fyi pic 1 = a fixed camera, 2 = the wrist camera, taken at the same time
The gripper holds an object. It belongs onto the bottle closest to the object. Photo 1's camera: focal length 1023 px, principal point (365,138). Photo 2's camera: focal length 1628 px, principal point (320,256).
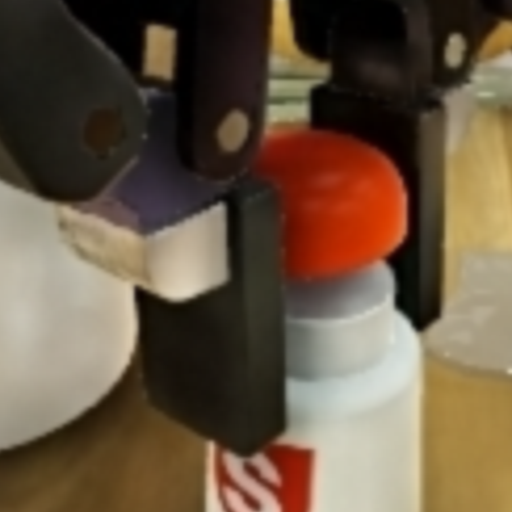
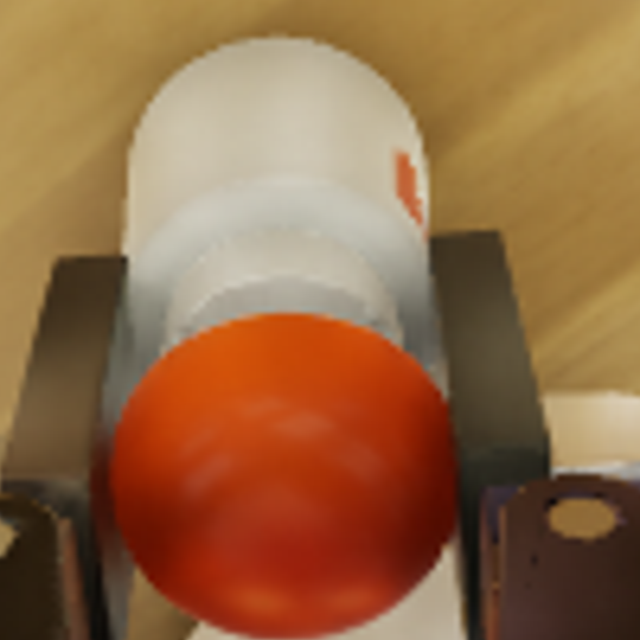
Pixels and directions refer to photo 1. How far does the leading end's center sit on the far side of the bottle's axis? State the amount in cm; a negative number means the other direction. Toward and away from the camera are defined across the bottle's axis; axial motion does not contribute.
0.22
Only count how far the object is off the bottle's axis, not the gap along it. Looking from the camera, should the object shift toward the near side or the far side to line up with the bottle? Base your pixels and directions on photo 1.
Near side
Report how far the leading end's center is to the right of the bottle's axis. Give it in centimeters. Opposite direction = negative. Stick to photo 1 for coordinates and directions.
-0.24
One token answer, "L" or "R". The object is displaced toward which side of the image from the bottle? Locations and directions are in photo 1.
L
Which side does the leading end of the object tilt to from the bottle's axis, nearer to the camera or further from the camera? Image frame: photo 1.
Nearer
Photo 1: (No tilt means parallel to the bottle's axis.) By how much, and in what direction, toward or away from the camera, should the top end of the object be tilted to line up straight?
3° toward the camera
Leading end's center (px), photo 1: (301,226)
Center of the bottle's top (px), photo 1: (318,276)
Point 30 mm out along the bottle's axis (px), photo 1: (321,79)
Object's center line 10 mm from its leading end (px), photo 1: (300,161)
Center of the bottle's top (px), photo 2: (283,387)
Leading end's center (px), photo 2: (286,458)
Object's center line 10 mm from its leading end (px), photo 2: (286,529)
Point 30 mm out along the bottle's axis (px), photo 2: (289,589)
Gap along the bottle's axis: 0.67 cm
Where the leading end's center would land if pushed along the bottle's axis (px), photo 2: (285,419)
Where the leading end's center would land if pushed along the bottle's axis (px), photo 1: (301,267)
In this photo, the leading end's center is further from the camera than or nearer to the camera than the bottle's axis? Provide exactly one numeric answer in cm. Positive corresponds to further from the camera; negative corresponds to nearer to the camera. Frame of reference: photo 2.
0.33
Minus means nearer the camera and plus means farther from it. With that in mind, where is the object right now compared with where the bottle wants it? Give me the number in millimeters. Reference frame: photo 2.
+3.3 mm
